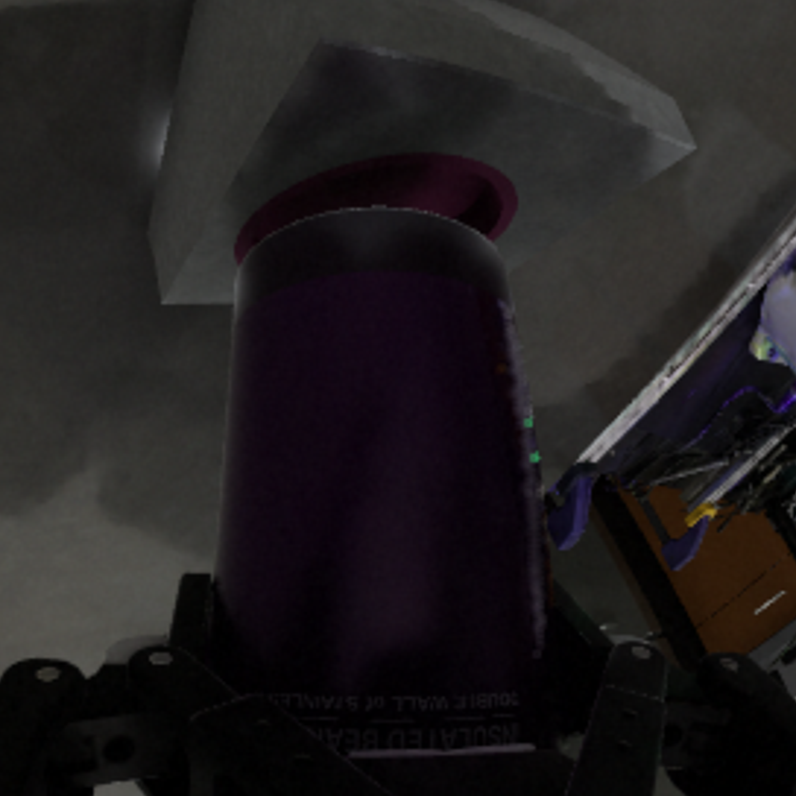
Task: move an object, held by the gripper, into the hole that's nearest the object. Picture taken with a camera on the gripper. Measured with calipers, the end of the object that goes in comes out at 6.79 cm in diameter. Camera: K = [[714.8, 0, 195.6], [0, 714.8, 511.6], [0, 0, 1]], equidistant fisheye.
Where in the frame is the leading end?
[371, 279]
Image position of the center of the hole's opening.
[378, 234]
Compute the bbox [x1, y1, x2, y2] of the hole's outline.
[250, 163, 501, 288]
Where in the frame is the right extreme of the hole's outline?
[502, 209]
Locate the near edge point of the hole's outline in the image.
[362, 170]
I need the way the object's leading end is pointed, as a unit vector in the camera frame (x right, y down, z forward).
[0.04, -0.98, 0.19]
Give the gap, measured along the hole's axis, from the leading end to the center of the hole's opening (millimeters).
18.9 mm
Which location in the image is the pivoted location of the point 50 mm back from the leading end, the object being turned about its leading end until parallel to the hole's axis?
[414, 477]
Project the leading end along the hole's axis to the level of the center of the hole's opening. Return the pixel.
[354, 214]
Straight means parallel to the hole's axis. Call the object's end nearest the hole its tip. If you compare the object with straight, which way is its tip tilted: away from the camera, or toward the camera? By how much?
Away from the camera, 7.3 degrees
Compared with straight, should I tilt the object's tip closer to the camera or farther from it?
Closer to the camera.
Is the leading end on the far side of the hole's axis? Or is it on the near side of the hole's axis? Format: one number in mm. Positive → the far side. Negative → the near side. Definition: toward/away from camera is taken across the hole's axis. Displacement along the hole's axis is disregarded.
-14.5
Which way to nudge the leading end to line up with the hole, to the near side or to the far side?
far side
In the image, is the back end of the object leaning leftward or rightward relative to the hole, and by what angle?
Leftward, 8.5°
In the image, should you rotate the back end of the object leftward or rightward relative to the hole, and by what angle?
Rightward, 8.5°
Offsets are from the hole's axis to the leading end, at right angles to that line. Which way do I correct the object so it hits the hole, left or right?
right
